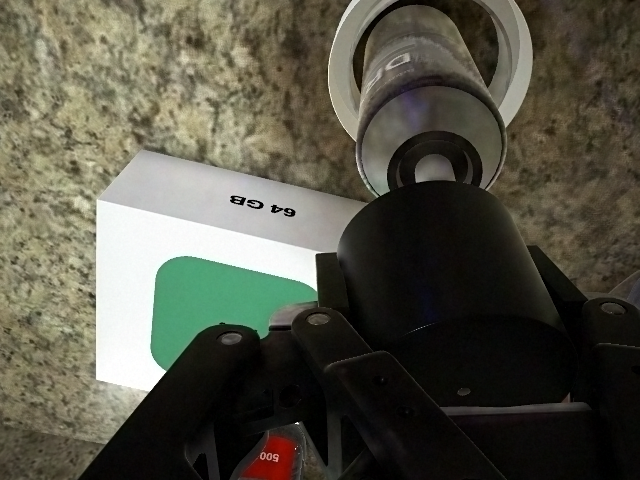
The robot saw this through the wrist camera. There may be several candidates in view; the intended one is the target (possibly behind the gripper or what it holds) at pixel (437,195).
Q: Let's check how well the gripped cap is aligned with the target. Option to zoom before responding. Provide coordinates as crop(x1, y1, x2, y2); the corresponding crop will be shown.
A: crop(260, 170, 540, 450)
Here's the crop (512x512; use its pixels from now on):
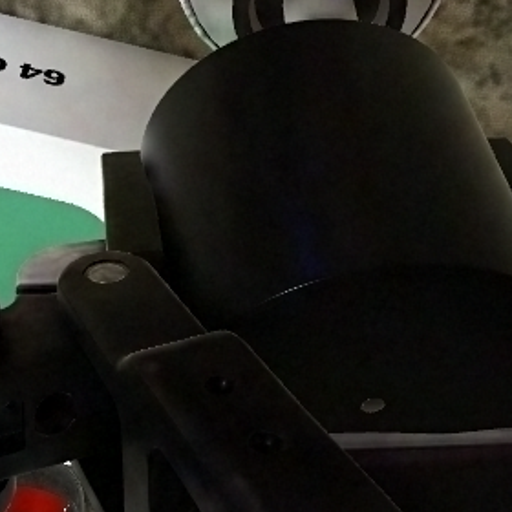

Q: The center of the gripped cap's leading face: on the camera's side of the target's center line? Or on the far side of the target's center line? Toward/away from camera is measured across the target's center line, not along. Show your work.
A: Leading end at (302, 152), target at (325, 46)
Gap along the axis ≈ 14.4 mm
Pushed straight on, it lands at (297, 104)
Its miss has a component of 53.1 px away from the camera
Scale that way ≈ 5.24 px/mm
Offset = 53.1 / 5.24 = 10.1 mm
Answer: Far side

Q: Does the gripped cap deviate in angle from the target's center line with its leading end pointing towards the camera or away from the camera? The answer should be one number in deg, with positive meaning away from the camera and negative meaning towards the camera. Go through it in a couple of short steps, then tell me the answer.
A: If it were straight, the gripped cap would be seen about 34° from end-on
It's seen about 44° from end-on
Its tail end leans 44 - 34 = 10° away from the camera, so its leading end points towards the camera
Answer: -10

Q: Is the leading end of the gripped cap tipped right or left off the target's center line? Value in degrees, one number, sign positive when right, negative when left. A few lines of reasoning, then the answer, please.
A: Leading end at (302, 152)
30 mm back along its center line: (344, 301)
If it were straight, that would be at (317, 277)
The difference has a component of 22.8 px right
At about 7.59 px/mm, that's 22.8 / 7.59 = 3.0 mm
Its tail end leans asin(3.0 / 30) = 6° that way, so its leading end points left
Answer: -6

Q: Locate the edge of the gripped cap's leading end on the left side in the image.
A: (143, 185)

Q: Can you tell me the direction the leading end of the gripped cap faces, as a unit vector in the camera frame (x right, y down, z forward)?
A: [-0.05, -0.66, 0.75]
